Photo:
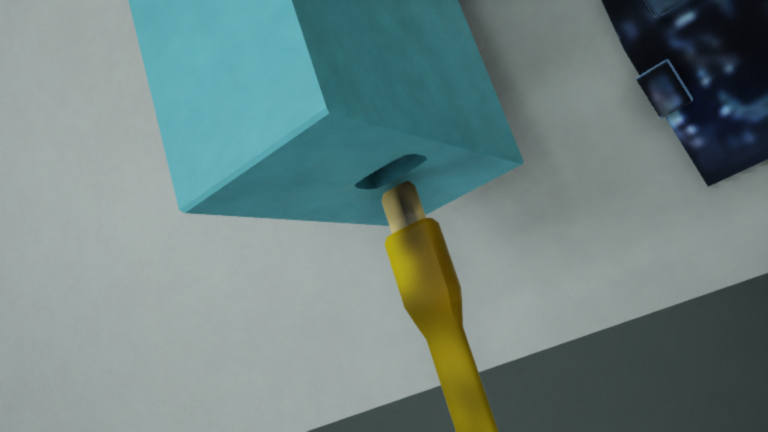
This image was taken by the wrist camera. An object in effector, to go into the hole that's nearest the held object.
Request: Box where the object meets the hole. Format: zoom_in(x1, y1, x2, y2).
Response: zoom_in(270, 70, 580, 380)
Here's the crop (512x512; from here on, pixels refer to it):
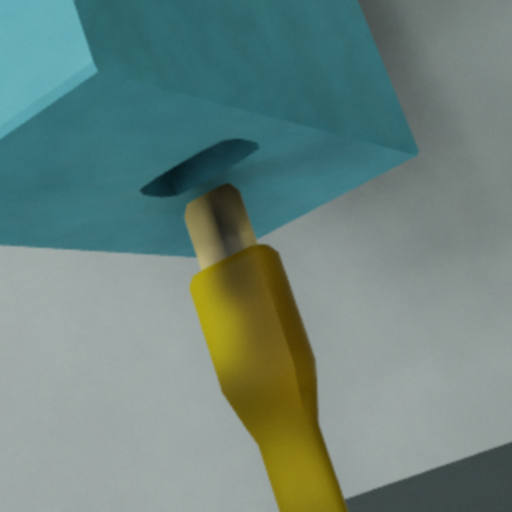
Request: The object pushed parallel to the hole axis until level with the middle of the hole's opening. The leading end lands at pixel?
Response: (205, 184)
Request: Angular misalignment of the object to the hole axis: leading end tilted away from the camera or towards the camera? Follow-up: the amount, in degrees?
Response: 0°
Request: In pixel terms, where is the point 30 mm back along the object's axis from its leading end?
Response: (309, 499)
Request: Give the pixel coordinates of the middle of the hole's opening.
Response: (199, 169)
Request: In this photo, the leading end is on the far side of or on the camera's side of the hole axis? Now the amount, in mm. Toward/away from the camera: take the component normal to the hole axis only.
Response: far side, 4.8 mm
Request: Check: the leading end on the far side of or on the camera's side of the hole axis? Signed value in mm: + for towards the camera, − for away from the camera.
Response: -4.8
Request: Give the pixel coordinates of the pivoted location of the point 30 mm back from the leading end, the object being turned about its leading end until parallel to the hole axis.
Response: (313, 498)
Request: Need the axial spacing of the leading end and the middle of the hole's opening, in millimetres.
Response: 1.2 mm
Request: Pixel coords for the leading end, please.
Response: (208, 195)
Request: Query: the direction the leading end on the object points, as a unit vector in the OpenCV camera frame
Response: [-0.29, -0.91, 0.28]
